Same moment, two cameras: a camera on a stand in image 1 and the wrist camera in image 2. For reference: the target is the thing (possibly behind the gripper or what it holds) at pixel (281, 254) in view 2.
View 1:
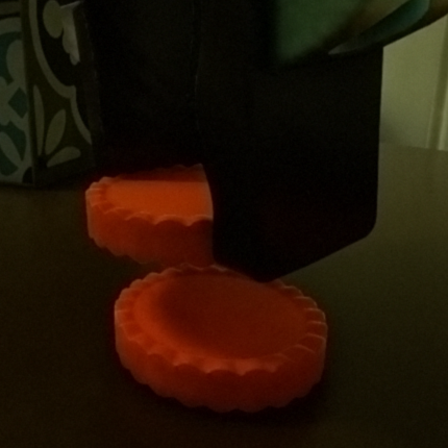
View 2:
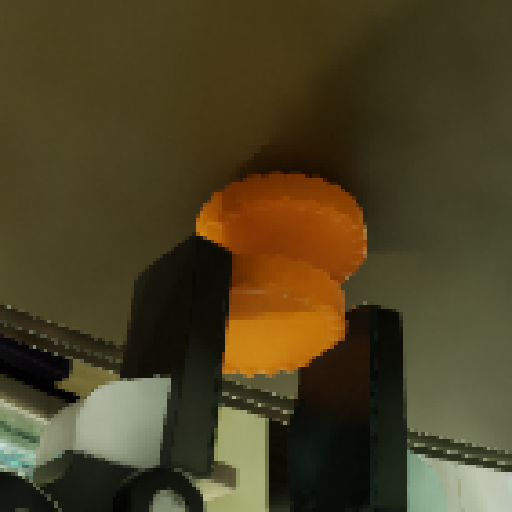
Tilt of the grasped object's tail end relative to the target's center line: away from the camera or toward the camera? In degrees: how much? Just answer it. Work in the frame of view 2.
Away, 1.2°
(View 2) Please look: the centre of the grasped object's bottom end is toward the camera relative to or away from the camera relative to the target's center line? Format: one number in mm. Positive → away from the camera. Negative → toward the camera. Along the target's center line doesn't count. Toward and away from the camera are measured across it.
-1.9
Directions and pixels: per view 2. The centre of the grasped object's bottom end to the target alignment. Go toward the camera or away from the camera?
Away
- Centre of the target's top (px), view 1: (215, 305)
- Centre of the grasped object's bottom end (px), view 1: (187, 226)
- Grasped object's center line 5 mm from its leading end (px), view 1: (187, 196)
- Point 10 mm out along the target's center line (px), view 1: (217, 246)
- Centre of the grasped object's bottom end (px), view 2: (252, 302)
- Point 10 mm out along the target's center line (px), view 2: (283, 299)
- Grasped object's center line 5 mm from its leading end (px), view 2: (252, 327)
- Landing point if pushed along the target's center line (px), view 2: (252, 249)
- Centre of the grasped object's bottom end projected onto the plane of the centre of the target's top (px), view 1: (187, 294)
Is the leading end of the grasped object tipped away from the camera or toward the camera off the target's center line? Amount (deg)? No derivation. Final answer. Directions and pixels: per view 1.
Away, 1.0°
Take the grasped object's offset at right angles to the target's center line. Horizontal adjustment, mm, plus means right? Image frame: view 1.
4.6 mm
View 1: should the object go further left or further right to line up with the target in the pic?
further right
